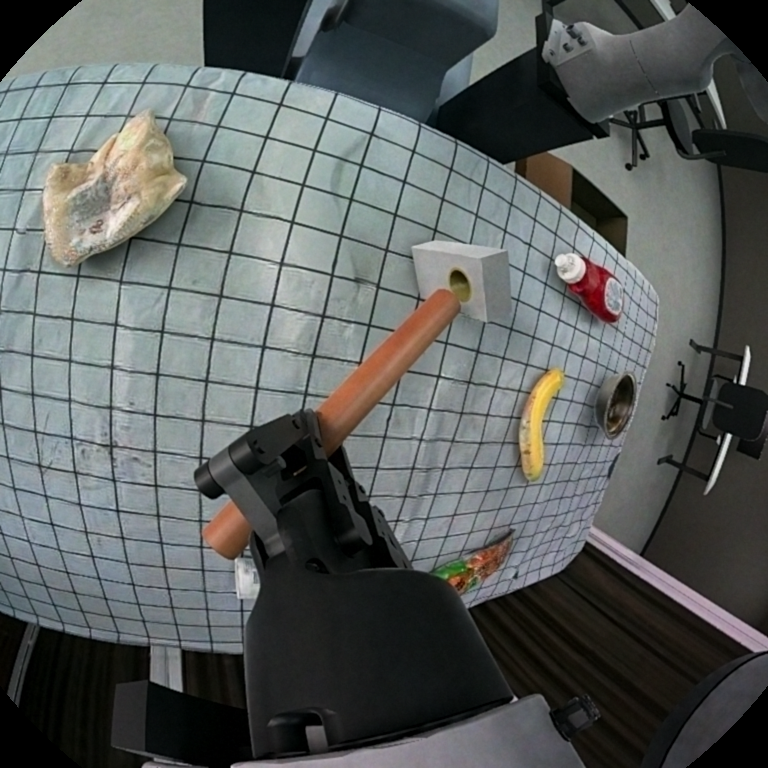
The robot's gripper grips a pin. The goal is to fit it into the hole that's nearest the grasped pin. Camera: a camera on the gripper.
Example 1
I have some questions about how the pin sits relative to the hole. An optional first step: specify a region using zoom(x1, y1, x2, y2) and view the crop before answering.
zoom(310, 240, 510, 440)
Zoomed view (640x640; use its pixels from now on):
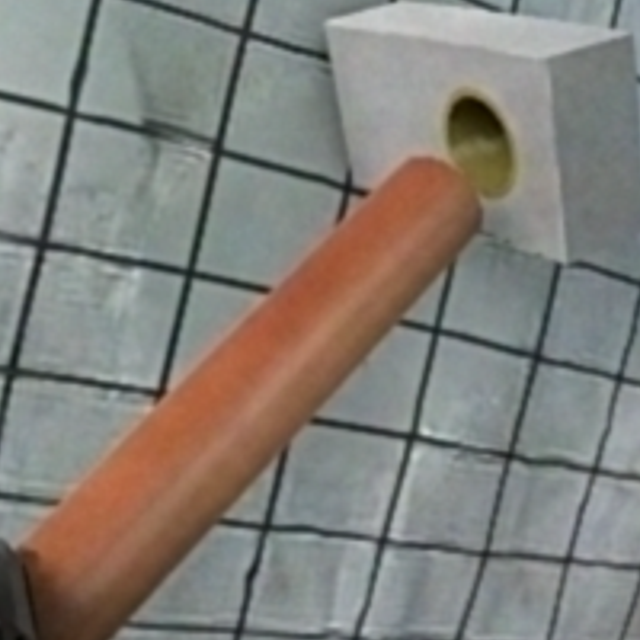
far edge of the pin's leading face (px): [410, 210]
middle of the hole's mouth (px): [478, 143]
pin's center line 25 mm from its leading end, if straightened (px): [359, 228]
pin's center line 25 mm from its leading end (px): [386, 254]
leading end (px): [441, 196]
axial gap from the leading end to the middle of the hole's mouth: 19.8 mm
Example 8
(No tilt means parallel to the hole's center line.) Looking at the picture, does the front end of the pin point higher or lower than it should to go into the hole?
higher
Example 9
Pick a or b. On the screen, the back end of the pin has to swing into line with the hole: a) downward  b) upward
b
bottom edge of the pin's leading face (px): [468, 238]
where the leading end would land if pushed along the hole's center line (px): [500, 174]
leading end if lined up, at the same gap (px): [418, 164]
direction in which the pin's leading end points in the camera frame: [0.62, -0.68, 0.39]
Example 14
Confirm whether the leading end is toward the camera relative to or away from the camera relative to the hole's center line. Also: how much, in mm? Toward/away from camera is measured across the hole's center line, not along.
4.5 mm toward
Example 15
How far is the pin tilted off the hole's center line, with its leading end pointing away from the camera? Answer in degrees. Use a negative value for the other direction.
+12
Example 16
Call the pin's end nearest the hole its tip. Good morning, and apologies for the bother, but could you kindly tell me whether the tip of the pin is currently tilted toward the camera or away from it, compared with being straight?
Away
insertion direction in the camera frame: [0.87, -0.40, 0.29]
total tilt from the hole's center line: 22 deg
